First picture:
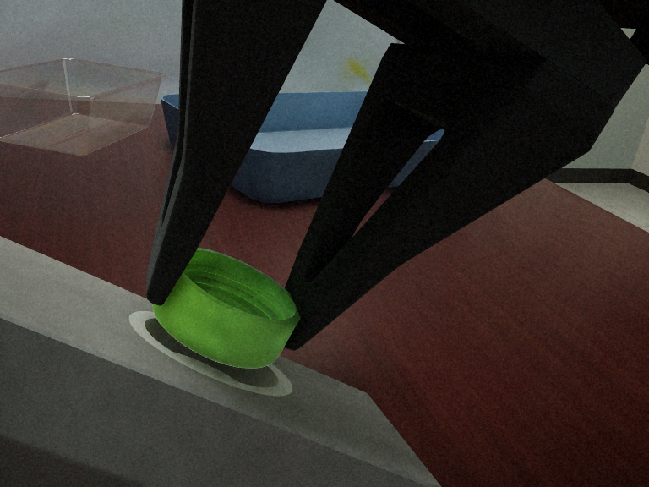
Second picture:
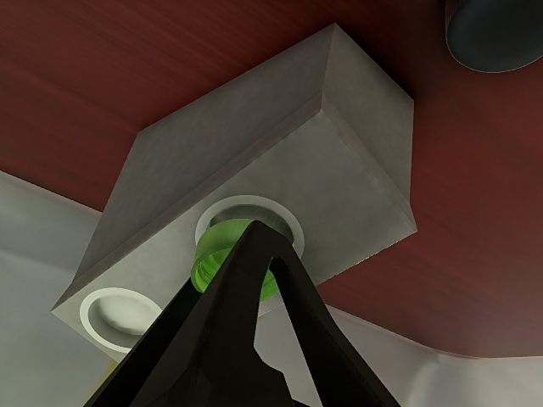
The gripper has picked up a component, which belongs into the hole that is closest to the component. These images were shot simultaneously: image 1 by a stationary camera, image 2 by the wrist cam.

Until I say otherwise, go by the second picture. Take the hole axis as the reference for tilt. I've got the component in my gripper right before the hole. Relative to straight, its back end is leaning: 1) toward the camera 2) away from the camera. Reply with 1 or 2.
2
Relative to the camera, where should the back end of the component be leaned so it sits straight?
Toward the camera
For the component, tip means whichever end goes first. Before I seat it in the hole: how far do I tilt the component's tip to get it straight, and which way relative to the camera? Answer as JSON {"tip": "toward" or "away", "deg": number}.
{"tip": "away", "deg": 8}
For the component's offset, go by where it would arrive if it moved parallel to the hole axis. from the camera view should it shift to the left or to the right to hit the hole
to the right
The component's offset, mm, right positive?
-2.2 mm
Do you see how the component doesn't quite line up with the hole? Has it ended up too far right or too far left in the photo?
It's ended up too far left.
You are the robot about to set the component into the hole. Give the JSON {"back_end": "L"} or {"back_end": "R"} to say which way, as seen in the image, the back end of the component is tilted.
{"back_end": "R"}
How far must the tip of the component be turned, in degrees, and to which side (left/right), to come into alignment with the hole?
10 degrees, right
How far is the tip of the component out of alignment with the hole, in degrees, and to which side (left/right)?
10 degrees, left
